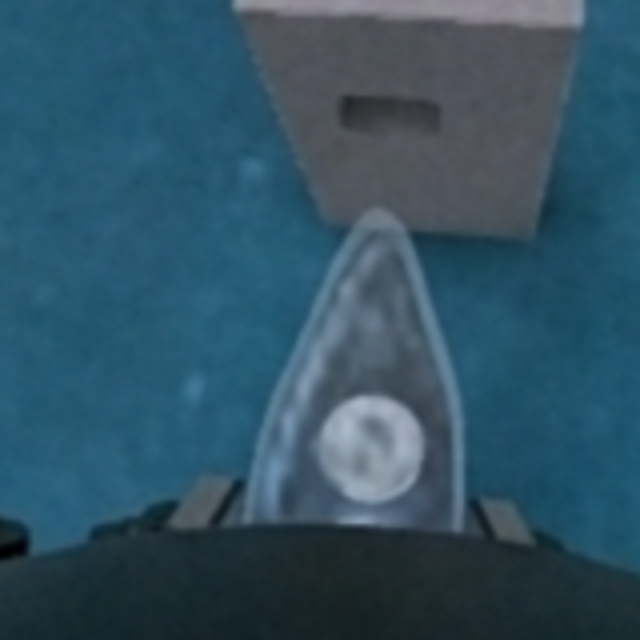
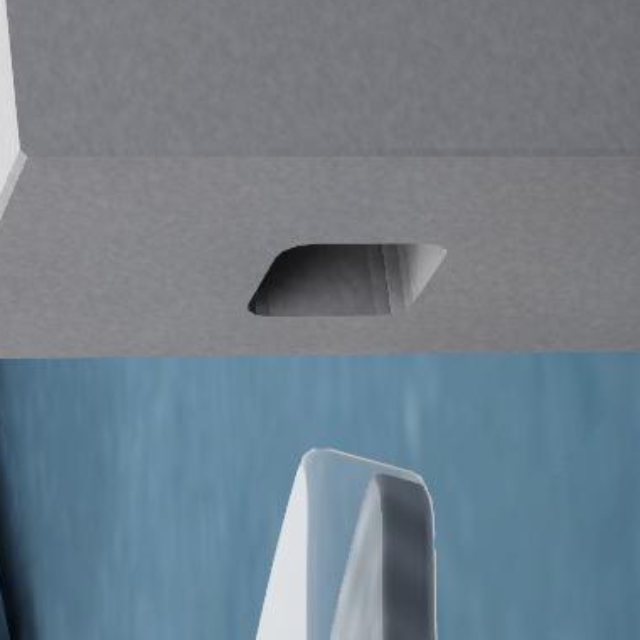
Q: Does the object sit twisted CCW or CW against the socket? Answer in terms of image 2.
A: It sits twisted 6° CW.

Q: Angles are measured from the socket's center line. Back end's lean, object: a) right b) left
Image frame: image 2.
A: b

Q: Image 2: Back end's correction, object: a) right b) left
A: a

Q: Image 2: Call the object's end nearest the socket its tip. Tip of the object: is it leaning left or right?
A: Right.

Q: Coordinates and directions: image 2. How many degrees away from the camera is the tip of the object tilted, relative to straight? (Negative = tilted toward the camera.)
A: 6°
